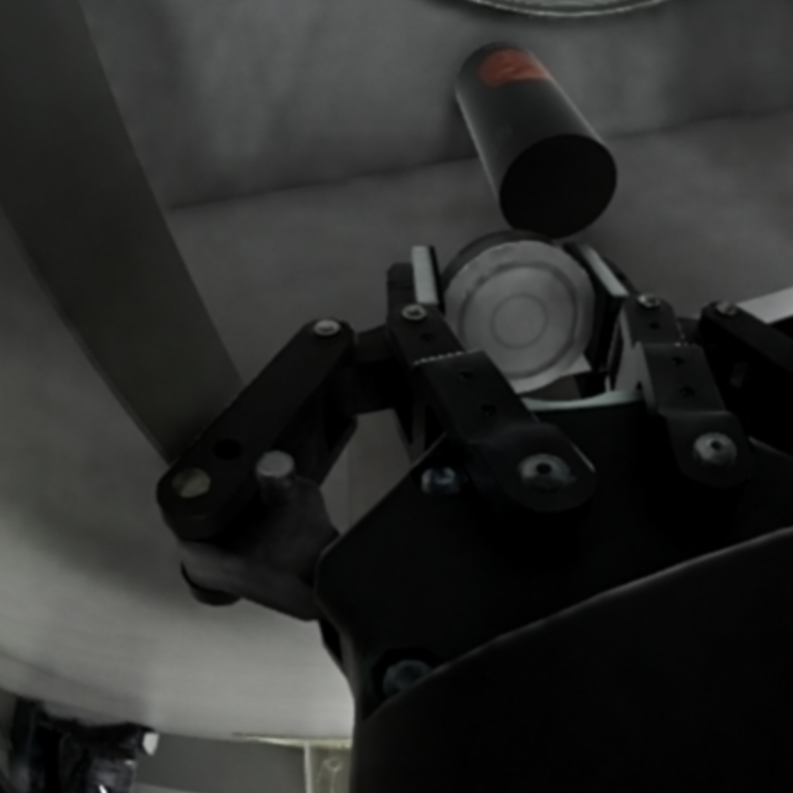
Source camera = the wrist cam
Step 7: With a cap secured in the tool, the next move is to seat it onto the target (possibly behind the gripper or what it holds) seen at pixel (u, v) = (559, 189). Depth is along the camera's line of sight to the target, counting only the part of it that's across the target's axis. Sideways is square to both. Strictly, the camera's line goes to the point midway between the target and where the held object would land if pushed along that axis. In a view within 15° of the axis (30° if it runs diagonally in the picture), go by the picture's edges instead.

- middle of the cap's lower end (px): (508, 303)
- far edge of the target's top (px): (575, 234)
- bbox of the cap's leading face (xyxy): [433, 229, 580, 371]
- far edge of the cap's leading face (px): (538, 361)
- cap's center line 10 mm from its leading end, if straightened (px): (517, 330)
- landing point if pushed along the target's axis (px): (481, 216)

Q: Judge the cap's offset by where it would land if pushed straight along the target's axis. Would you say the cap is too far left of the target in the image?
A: Yes

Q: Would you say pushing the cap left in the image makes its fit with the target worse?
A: Yes

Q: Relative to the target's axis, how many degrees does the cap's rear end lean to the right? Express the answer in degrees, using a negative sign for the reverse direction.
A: +8.2

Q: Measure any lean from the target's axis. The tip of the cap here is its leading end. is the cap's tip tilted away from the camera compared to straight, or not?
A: yes
